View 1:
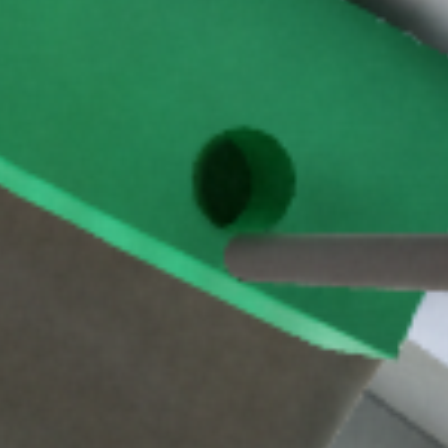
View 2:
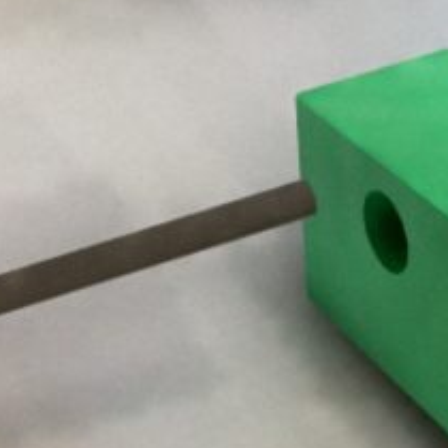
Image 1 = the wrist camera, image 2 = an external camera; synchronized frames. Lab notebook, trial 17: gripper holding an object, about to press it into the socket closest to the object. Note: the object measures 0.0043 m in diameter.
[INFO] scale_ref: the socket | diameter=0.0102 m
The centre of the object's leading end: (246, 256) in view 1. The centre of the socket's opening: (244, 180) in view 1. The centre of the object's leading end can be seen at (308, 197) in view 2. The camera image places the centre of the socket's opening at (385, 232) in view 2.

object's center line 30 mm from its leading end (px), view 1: (410, 261)
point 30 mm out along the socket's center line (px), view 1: (363, 177)
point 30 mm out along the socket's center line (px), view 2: (150, 307)
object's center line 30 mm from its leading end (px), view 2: (59, 276)
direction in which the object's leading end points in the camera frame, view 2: [0.95, -0.30, 0.12]
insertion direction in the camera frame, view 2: [0.93, -0.29, 0.22]
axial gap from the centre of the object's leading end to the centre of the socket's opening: 9 mm
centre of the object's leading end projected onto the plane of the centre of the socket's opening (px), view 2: (382, 174)
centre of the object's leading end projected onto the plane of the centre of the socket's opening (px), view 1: (214, 253)
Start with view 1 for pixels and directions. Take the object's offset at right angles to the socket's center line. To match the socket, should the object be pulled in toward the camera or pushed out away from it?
Pushed out
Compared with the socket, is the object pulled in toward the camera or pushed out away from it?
Pulled in
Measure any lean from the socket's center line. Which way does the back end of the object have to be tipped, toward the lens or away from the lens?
Toward the lens
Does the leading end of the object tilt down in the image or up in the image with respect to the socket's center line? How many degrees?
down, 1°
